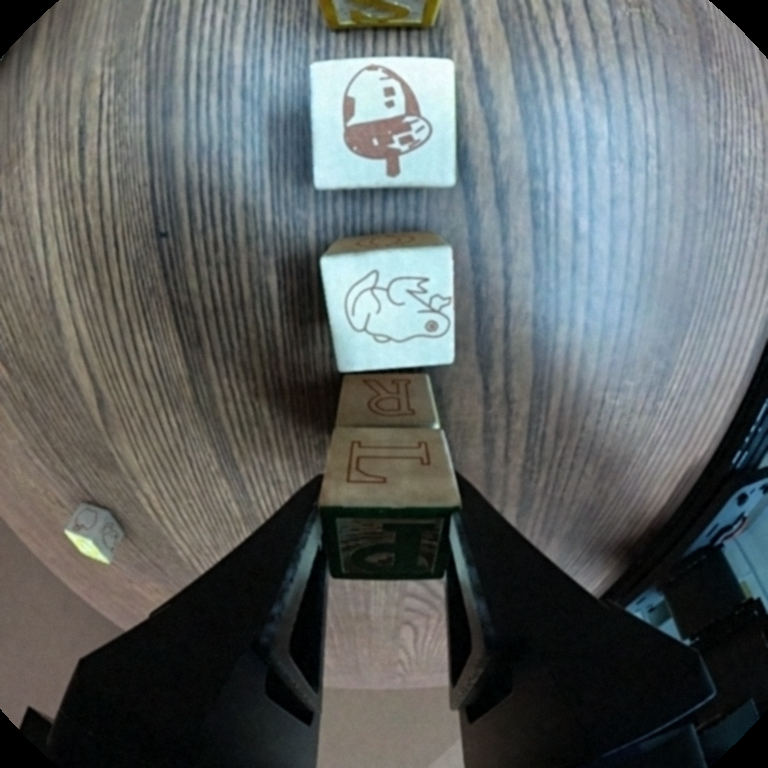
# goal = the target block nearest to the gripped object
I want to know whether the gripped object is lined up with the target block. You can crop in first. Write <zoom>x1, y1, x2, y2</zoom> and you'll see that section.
<zoom>240, 370, 450, 580</zoom>
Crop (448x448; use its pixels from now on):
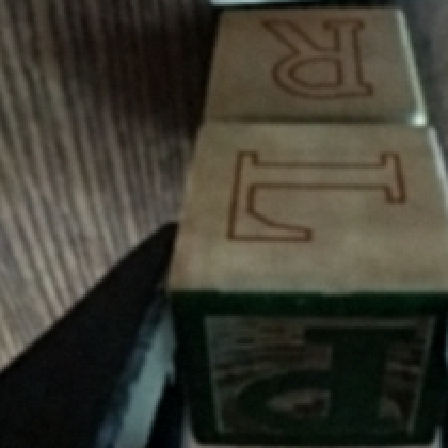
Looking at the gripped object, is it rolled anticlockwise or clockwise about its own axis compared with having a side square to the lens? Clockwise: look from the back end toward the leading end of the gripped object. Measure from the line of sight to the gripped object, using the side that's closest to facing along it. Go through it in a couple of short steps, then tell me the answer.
Across its leading end, its midline runs from (207, 206) to (423, 208)
Square to the camera, that would run from (207, 209) to (423, 206)
So it's rolled about 2° clockwise
Answer: clockwise
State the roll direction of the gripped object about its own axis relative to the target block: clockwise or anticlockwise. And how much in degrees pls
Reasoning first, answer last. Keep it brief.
Across its leading end, its midline runs from (207, 206) to (423, 208)
Matched to the target block, that would run from (207, 208) to (423, 207)
So it's rolled about 1° clockwise
Answer: clockwise, 1°
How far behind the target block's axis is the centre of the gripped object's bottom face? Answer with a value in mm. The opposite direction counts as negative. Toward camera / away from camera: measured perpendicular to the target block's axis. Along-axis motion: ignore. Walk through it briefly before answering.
Leading end at (315, 209), target block at (314, 201)
Gap along the axis ≈ 3.2 mm
Pushed straight on, it lands at (315, 192)
Its miss has a component of 9.0 px toward the viewer
Scale that way ≈ 4.97 px/mm
Offset = 9.0 / 4.97 = 1.8 mm
Answer: -1.8
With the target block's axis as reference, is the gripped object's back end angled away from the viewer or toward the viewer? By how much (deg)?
toward, 5°
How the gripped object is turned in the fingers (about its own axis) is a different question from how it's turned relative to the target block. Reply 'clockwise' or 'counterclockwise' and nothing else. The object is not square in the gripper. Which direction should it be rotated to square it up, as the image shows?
counterclockwise
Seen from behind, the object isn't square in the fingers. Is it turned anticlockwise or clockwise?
clockwise
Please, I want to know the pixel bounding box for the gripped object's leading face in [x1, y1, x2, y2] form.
[199, 117, 434, 282]
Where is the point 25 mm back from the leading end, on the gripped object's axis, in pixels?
(317, 351)
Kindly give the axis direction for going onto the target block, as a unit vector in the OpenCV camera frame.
[0.00, -0.53, 0.85]
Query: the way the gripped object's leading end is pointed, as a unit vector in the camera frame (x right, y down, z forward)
[0.00, -0.45, 0.89]
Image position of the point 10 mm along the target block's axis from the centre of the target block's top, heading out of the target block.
(314, 254)
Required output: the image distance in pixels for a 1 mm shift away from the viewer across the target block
4.9
